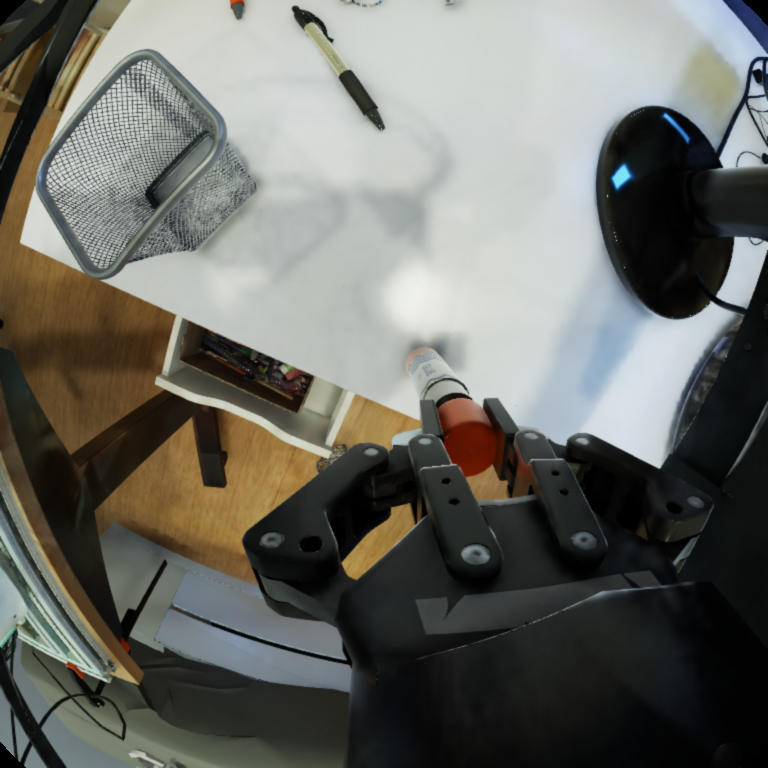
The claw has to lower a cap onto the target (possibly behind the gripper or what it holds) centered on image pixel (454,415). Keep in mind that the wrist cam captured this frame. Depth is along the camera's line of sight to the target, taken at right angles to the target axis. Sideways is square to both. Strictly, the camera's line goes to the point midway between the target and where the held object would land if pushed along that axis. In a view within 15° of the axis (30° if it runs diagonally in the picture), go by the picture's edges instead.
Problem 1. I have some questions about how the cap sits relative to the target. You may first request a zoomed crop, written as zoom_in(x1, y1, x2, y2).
zoom_in(420, 370, 520, 470)
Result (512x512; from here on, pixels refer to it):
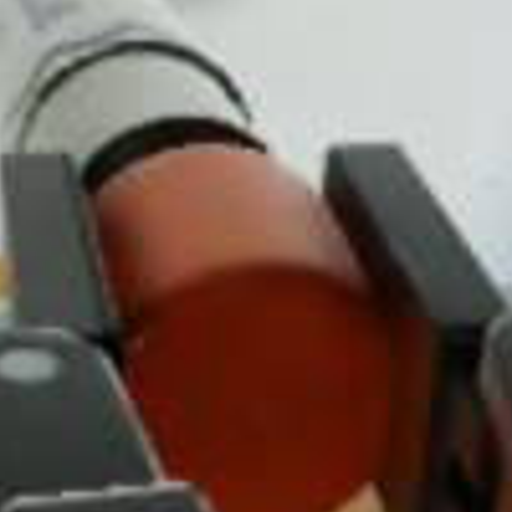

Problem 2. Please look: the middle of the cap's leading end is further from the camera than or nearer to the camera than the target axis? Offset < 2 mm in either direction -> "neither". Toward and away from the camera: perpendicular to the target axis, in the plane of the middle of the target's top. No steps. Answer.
neither

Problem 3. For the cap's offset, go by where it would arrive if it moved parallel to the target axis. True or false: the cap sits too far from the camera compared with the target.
True

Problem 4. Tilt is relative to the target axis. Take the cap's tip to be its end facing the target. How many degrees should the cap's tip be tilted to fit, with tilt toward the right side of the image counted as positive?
-5°

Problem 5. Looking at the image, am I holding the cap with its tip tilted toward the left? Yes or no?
No
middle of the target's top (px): (176, 232)
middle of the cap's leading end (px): (200, 281)
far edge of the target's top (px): (231, 324)
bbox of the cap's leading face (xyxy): [53, 145, 343, 408]
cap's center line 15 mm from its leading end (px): (229, 360)
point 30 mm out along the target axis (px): (261, 374)
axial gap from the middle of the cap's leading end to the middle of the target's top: 8.2 mm
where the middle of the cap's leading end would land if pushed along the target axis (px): (179, 246)
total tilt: 5°
